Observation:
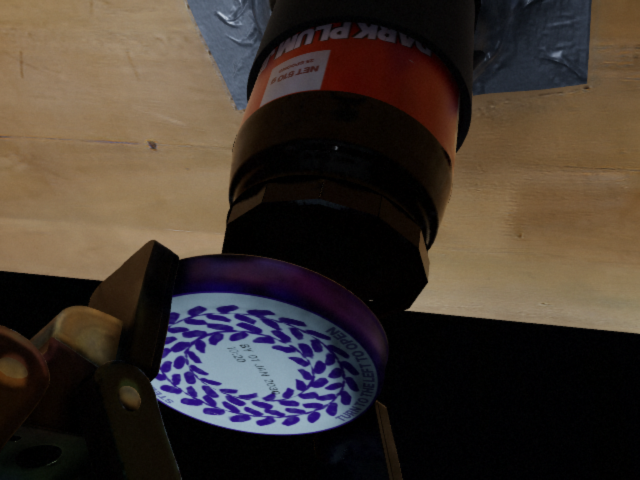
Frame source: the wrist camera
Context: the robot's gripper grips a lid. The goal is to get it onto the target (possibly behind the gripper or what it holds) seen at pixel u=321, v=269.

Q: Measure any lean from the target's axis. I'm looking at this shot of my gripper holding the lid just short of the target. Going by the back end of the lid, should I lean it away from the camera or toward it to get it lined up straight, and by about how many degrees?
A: Away from the camera, 6.3°
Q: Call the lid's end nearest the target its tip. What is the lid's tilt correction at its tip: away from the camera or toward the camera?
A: The tip needs 6.3° toward the camera.
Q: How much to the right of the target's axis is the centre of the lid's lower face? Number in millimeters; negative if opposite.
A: -12.7
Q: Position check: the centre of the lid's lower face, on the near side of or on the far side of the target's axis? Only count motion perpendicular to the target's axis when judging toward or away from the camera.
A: Near side
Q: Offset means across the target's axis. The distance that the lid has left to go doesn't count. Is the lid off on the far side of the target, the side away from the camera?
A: No
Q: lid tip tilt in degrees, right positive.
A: -2.8
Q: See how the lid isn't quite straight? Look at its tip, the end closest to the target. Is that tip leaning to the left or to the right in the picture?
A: Left
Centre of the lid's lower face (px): (255, 341)
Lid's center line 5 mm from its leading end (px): (252, 358)
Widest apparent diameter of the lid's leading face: 269 px
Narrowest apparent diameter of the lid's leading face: 148 px
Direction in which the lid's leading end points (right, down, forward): [0.11, -0.72, 0.68]
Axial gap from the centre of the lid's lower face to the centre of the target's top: 30.3 mm
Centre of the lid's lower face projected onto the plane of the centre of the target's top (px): (281, 247)
